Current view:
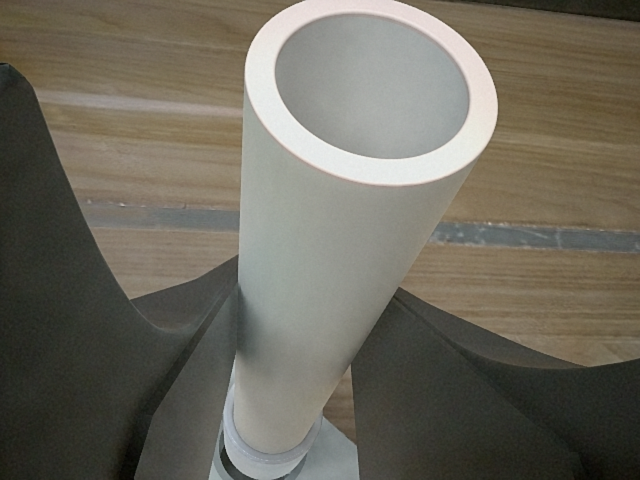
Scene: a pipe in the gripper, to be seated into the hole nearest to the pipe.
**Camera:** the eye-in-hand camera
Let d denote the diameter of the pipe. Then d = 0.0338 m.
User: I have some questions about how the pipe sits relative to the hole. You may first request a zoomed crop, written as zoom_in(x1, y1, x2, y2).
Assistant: zoom_in(120, 250, 350, 480)
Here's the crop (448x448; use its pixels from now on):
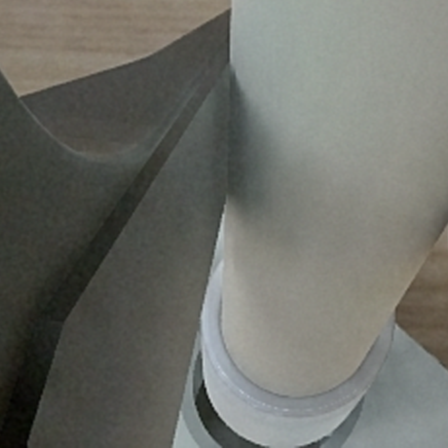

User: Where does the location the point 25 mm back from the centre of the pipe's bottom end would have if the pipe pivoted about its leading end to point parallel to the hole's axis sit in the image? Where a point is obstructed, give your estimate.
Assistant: (293, 330)

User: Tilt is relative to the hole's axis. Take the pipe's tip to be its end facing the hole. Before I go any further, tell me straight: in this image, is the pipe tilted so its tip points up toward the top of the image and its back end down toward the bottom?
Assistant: Yes

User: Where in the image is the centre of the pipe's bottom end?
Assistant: (285, 361)

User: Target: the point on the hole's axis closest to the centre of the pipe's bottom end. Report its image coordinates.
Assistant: (278, 357)

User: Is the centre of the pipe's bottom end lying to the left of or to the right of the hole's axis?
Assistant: right

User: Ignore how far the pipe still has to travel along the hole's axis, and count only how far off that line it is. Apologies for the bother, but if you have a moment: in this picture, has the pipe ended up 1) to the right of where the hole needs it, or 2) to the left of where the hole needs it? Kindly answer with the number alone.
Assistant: 1

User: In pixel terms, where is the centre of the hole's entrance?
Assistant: (273, 378)

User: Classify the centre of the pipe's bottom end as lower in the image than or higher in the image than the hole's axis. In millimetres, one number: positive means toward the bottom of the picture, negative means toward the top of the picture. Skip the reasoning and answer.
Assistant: +0.8

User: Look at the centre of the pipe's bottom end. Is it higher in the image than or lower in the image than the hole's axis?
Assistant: lower

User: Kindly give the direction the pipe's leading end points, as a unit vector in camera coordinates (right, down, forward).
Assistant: [-0.14, 0.49, 0.86]

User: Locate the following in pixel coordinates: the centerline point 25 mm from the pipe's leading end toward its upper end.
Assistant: (292, 335)

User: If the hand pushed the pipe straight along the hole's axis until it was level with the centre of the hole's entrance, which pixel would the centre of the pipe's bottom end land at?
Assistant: (279, 382)

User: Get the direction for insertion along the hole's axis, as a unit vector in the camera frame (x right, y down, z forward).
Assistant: [-0.14, 0.52, 0.84]
